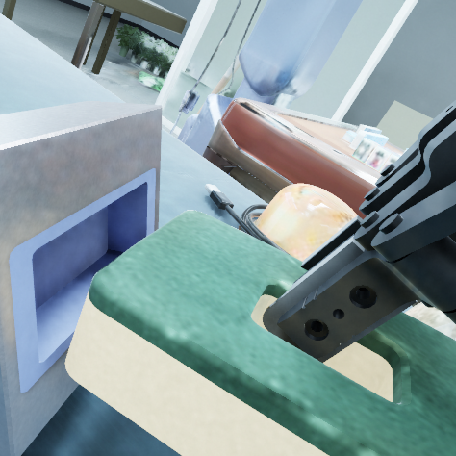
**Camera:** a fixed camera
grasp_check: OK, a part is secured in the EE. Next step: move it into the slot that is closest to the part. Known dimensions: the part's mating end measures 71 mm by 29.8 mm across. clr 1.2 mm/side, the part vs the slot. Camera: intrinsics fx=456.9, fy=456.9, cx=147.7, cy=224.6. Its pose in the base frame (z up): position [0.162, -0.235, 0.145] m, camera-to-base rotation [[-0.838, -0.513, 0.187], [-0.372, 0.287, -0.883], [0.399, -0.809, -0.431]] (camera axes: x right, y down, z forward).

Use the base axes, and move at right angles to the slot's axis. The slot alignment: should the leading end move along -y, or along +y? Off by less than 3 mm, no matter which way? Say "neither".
neither

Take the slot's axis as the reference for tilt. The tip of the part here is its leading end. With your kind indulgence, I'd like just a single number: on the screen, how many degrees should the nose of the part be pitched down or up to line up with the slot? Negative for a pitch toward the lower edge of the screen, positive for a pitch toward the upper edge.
-18°

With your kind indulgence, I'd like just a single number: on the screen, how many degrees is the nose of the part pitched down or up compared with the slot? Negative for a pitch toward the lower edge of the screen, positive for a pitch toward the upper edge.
+18°

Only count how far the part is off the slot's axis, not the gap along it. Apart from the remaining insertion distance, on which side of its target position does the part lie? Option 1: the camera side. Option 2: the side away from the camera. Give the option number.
2

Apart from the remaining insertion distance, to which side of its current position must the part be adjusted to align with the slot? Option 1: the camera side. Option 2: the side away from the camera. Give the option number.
1

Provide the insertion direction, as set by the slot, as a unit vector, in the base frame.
[0.92, 0.00, -0.40]

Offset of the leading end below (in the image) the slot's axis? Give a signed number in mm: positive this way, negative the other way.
+3.1

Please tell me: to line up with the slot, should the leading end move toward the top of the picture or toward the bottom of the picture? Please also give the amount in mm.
Up, 3.1 mm

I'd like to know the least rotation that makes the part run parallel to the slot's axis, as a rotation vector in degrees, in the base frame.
[2, 18, 4]

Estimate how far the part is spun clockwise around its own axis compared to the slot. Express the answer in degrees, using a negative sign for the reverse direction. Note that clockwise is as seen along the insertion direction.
+1

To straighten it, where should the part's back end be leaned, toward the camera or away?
It should be leaned toward the camera.

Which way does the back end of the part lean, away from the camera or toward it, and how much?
Away from the camera, 4 degrees.

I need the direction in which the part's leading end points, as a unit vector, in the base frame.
[0.99, -0.07, -0.09]

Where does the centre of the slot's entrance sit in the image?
(103, 256)

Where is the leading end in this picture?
(133, 272)

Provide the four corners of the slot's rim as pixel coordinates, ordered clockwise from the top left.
(31, 252), (147, 180), (146, 258), (39, 366)

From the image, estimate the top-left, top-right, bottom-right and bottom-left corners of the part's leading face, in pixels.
(87, 273), (188, 206), (161, 271), (59, 361)

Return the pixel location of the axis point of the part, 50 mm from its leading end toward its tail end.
(282, 358)

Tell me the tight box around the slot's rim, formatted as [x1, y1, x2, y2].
[31, 180, 147, 366]

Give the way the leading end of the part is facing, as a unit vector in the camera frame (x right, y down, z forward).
[-0.84, -0.45, 0.29]

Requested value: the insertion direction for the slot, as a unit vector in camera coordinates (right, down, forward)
[-0.93, -0.15, 0.34]

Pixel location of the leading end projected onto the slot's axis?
(133, 262)

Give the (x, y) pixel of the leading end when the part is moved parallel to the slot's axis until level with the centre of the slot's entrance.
(103, 266)
